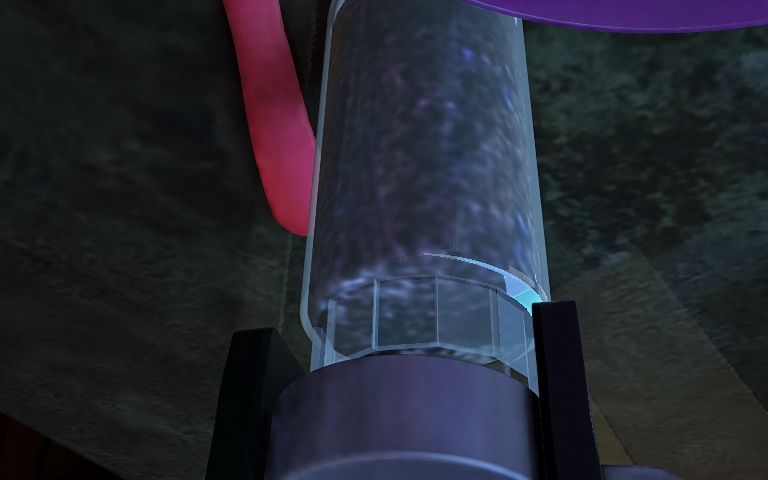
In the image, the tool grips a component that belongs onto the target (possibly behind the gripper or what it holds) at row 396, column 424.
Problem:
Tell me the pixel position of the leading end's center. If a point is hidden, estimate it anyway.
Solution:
(410, 424)
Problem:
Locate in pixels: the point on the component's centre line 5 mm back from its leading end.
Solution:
(409, 454)
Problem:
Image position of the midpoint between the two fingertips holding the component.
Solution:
(410, 337)
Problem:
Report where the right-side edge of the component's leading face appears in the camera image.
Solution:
(548, 427)
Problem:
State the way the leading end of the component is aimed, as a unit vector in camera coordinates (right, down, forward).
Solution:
[0.04, -0.78, 0.62]
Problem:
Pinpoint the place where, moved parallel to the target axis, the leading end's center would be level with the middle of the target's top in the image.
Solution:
(410, 395)
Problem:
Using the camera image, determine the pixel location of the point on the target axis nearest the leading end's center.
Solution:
(424, 425)
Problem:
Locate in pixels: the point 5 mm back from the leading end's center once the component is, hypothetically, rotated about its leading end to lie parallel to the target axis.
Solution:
(409, 455)
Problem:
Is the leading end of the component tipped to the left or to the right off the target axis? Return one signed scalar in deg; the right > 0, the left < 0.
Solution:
1
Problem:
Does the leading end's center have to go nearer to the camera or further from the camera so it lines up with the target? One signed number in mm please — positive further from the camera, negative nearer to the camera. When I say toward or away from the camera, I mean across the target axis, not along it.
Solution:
0.4
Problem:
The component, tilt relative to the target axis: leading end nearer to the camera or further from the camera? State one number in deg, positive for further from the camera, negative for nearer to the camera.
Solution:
4
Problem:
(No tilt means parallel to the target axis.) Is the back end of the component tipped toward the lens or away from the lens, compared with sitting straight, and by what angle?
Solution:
Toward the lens, 4°
